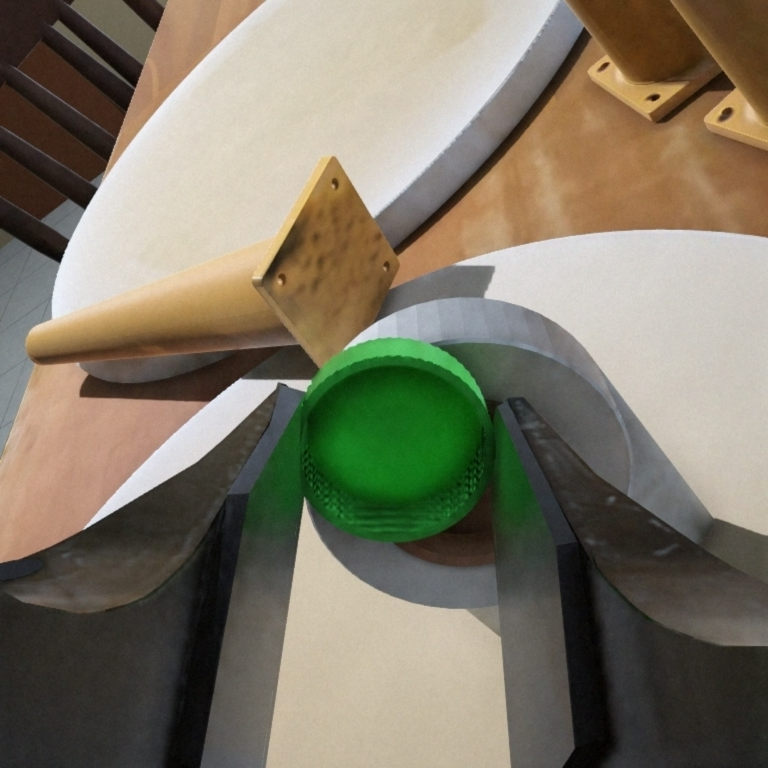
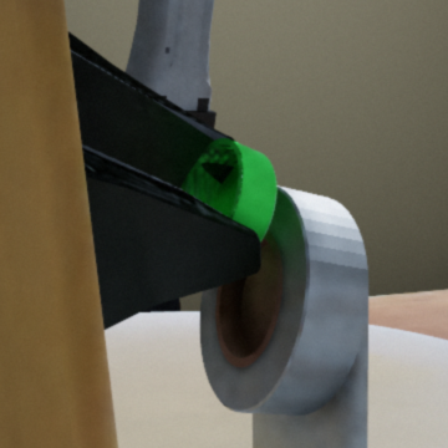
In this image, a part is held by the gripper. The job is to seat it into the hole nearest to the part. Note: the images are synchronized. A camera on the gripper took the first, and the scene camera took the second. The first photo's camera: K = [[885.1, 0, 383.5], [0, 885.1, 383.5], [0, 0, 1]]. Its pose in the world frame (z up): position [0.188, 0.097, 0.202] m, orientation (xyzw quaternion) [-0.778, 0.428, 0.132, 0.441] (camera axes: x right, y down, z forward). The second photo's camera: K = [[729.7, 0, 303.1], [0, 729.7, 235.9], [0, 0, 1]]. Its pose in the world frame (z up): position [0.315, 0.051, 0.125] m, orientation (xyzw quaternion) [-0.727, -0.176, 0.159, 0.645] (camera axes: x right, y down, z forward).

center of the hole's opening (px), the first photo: (467, 487)
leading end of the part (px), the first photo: (392, 423)
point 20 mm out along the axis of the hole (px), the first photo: (477, 556)
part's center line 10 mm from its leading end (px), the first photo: (393, 448)
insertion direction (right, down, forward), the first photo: [0.00, -0.48, 0.88]
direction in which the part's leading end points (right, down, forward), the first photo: [0.00, -0.36, 0.93]
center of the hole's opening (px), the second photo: (246, 295)
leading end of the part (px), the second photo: (243, 211)
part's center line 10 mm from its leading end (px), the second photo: (211, 200)
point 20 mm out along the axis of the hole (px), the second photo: (178, 286)
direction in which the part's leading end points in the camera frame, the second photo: [0.78, 0.27, 0.57]
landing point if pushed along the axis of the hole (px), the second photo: (260, 214)
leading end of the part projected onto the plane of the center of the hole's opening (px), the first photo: (392, 407)
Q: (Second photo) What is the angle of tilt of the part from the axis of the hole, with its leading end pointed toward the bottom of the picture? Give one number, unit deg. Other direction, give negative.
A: 6.3
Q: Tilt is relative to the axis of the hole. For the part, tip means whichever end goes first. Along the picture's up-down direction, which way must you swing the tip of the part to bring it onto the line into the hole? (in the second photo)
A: Upward
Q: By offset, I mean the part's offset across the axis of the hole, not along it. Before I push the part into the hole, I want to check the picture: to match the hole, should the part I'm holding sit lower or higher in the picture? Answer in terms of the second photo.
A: lower
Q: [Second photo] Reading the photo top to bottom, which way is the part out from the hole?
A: Toward the top
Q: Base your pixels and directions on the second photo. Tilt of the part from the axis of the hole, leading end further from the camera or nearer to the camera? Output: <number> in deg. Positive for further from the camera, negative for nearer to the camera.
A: 5.0
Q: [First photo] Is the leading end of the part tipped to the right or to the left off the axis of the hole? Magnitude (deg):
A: left, 0.6 degrees
